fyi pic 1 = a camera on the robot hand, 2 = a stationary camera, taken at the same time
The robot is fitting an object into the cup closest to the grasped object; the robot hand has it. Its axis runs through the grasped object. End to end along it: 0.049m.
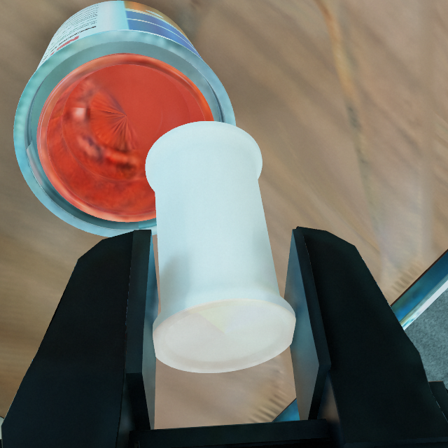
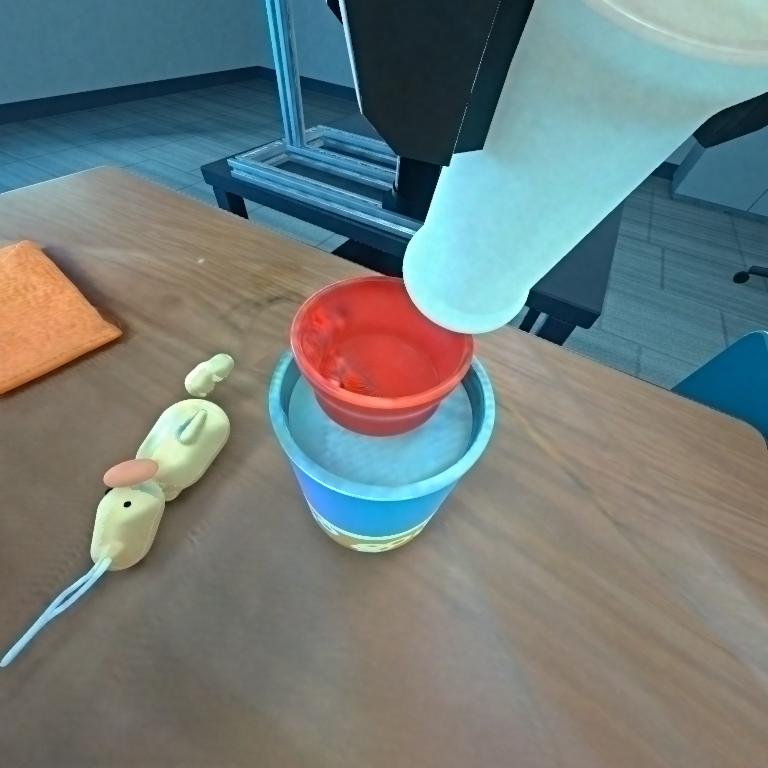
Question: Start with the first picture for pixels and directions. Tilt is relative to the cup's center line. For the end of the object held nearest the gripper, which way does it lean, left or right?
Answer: left

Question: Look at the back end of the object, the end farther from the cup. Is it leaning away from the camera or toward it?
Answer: Away

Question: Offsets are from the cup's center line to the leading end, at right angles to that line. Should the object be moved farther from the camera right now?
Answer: No

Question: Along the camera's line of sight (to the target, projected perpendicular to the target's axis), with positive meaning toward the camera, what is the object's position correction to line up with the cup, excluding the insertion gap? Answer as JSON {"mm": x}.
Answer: {"mm": 4.3}

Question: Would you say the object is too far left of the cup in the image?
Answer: No

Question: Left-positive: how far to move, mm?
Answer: 17.5 mm

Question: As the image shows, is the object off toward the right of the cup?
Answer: Yes
